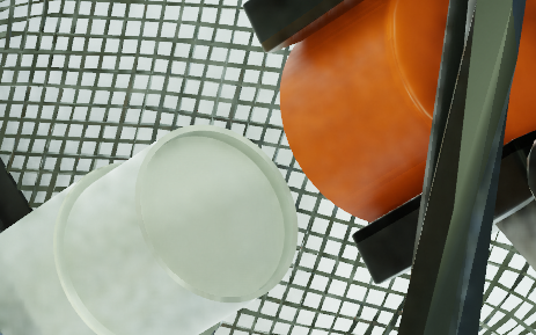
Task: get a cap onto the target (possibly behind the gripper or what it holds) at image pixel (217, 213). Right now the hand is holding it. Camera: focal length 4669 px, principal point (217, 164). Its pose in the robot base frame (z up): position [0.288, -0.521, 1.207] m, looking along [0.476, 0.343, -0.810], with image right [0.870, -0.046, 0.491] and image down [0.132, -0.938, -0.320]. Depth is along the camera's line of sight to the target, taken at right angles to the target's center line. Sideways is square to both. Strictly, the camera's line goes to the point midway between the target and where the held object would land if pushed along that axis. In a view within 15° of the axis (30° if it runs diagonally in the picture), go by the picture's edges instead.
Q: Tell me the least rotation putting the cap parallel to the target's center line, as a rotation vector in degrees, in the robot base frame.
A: [0, 0, 0]

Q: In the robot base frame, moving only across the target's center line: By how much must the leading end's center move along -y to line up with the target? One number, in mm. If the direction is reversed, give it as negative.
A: 2.3

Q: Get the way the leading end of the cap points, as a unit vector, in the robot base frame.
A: [0.00, 0.00, -1.00]

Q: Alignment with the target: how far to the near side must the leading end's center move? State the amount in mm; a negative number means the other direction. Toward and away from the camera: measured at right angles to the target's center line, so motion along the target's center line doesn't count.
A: 5.0

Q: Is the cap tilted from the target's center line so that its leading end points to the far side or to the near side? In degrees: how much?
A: 0°

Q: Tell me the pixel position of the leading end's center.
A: (374, 120)

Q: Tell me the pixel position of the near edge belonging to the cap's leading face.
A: (299, 168)

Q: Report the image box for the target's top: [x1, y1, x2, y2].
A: [136, 124, 297, 303]

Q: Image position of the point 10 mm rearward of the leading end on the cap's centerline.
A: (418, 93)

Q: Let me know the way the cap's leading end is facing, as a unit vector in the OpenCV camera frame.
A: [-0.49, 0.32, 0.81]

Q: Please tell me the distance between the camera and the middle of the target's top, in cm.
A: 59.5 cm

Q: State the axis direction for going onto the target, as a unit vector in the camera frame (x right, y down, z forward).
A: [-0.49, 0.32, 0.81]

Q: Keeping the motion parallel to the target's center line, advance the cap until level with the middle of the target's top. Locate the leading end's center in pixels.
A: (247, 200)

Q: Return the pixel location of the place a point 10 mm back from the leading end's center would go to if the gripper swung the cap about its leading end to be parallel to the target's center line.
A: (417, 92)
